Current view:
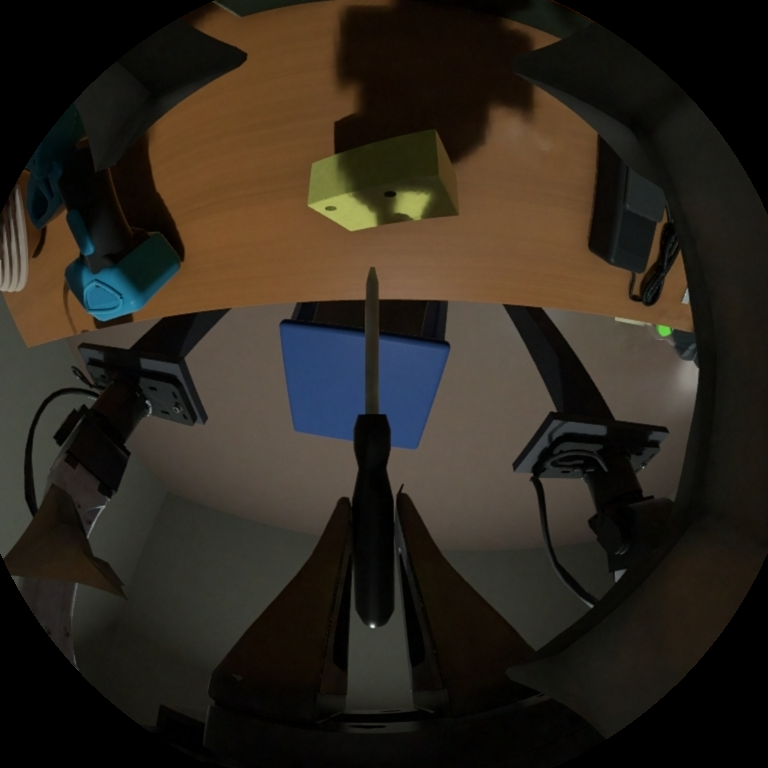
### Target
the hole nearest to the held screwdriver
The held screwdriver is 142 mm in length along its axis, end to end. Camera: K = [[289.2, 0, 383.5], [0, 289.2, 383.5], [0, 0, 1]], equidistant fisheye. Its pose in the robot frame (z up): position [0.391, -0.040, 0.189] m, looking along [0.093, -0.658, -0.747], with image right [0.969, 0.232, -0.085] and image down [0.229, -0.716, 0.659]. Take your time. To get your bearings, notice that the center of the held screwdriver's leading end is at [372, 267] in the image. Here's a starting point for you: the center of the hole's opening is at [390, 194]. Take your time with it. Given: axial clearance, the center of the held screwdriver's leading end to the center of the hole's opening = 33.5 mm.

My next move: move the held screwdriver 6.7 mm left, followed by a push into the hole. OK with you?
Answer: Not yet. That move goes the wrong way. Tilt the held screwdriver's rear end 13.9° away from the camera, pivoting on its leading end. Move the held screwdriver 6.7 mm right. Then guide it straight in.
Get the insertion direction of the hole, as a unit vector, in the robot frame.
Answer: [-0.23, 0.80, -0.56]
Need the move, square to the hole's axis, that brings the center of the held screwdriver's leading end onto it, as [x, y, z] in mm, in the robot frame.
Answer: [6.5, 1.6, -0.3]
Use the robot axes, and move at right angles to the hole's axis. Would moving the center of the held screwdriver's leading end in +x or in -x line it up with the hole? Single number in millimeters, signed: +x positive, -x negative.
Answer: 6.5
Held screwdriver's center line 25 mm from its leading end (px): [372, 328]
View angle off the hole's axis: 60.0°
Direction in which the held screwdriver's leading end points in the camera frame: [-0.01, -0.99, 0.11]
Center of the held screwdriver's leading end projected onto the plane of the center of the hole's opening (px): [373, 194]
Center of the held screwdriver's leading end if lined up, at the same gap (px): [389, 267]
